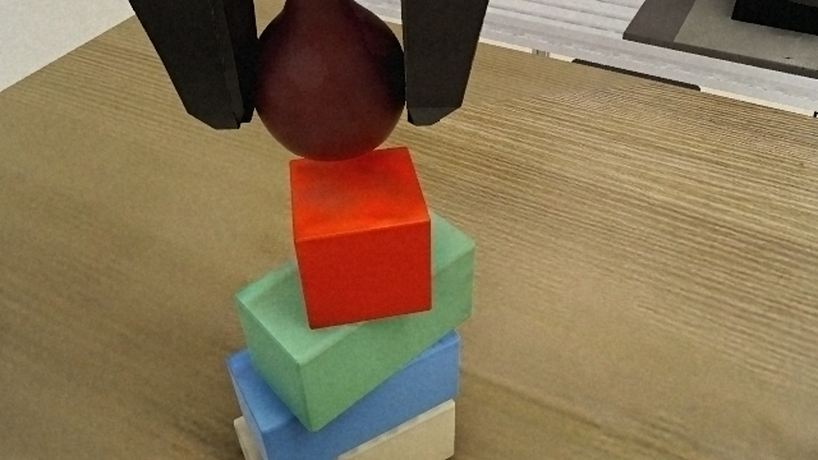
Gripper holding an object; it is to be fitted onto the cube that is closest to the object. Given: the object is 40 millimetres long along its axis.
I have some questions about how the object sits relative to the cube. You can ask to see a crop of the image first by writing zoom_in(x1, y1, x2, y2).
zoom_in(210, 0, 610, 400)
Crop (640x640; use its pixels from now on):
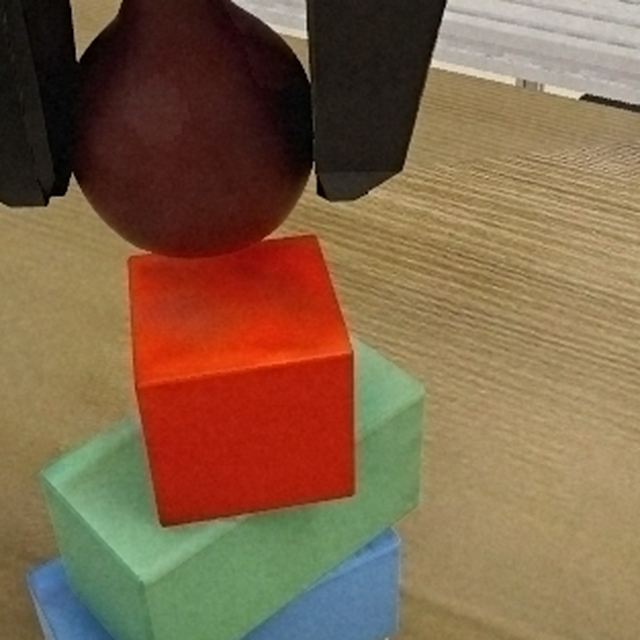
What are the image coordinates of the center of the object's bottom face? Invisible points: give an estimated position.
(199, 181)
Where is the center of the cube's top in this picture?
(231, 300)
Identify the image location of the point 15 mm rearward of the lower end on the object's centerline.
(187, 95)
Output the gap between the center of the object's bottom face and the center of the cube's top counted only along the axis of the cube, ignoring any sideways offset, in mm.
15.4 mm
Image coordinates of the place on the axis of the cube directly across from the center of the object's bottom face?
(222, 208)
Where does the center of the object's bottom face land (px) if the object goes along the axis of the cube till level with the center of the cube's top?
(209, 272)
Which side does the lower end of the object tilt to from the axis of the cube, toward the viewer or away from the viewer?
away
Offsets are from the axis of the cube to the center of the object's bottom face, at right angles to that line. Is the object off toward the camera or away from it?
away
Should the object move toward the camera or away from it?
toward
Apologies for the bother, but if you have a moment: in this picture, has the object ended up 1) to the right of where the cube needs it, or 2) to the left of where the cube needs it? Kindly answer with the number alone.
2
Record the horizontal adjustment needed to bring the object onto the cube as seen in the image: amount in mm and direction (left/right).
2.7 mm right
